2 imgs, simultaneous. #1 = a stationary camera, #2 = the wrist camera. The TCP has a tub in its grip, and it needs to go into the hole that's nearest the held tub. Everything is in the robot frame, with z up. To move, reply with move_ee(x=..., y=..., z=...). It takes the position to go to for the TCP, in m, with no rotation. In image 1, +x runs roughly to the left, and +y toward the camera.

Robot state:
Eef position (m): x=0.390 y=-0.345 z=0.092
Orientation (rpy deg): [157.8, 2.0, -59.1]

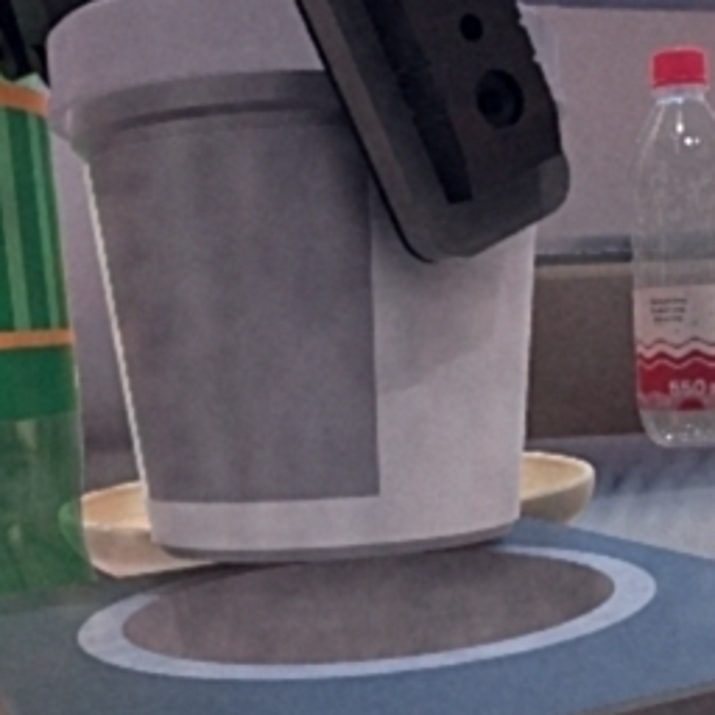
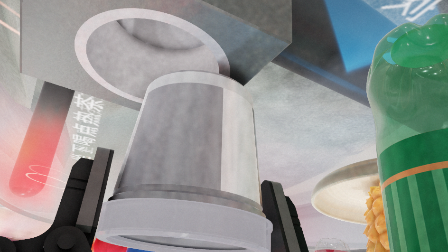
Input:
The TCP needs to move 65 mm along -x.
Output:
move_ee(x=0.325, y=-0.345, z=0.092)
